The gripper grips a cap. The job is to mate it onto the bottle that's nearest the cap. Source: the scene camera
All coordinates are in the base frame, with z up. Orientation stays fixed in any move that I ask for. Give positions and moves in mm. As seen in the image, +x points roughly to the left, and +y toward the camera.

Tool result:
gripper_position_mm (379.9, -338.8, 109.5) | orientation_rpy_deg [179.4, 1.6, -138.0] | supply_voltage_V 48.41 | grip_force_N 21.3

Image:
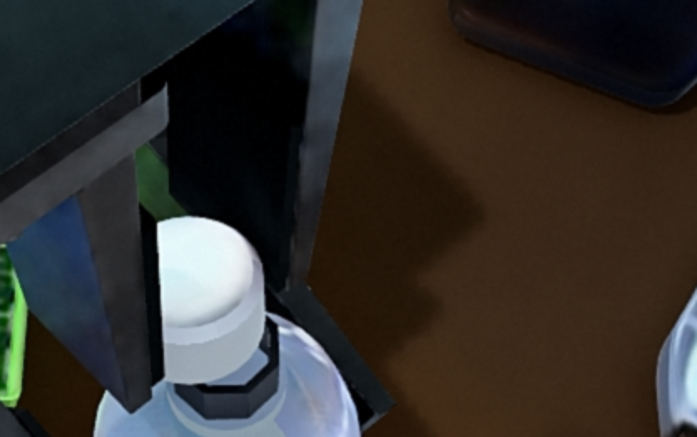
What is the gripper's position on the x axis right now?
379.9 mm
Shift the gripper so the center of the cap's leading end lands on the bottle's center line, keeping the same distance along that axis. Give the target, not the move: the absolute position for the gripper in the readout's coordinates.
(374.7, -335.9, 109.5)
